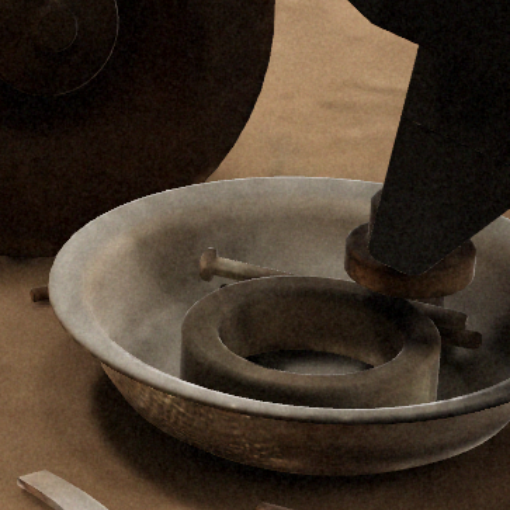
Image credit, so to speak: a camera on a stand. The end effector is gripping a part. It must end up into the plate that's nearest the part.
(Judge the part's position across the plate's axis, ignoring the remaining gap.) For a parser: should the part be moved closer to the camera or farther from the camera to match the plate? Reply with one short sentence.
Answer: It should be moved closer to the camera.

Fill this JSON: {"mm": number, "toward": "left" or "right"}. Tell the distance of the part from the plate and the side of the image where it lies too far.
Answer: {"mm": 16.1, "toward": "right"}

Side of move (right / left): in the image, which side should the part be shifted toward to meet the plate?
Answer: Left

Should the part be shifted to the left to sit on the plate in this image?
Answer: Yes
